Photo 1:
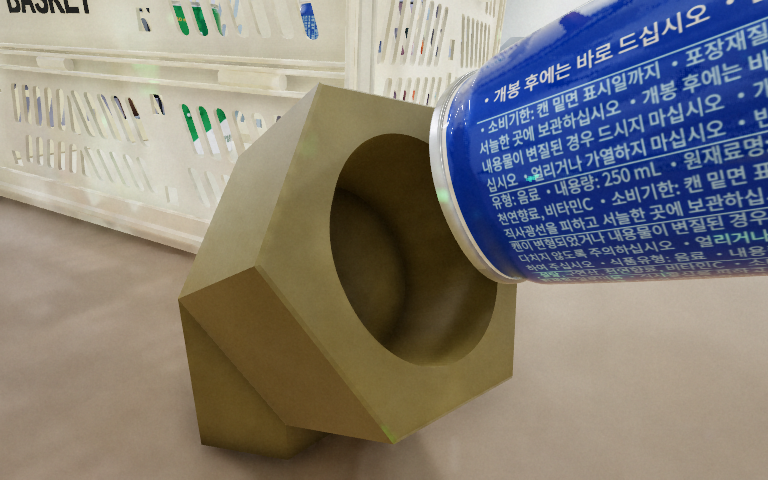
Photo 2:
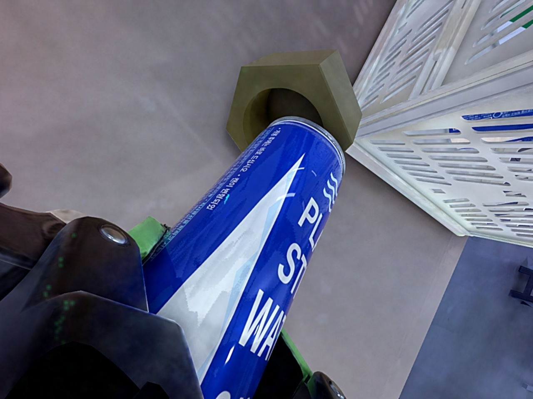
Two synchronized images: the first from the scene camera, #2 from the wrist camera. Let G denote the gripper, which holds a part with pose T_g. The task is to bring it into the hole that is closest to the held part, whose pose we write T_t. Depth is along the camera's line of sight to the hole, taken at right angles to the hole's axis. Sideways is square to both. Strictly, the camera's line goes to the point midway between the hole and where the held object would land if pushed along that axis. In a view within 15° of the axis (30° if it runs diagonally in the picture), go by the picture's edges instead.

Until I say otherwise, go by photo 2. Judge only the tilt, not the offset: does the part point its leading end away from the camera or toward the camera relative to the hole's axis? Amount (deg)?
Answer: Toward, 6.7°
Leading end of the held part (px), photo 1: [497, 177]
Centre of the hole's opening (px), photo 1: [427, 244]
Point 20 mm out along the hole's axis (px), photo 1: [500, 222]
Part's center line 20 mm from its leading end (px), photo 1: [585, 154]
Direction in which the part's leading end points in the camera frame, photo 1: [-0.70, 0.13, 0.70]
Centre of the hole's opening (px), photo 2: [280, 135]
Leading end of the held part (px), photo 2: [299, 159]
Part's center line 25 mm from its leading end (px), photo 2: [280, 188]
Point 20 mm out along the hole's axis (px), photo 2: [267, 151]
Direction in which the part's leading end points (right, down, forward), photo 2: [0.48, -0.70, 0.54]
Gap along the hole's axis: 13.7 mm
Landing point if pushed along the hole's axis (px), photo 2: [307, 147]
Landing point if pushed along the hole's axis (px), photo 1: [452, 195]
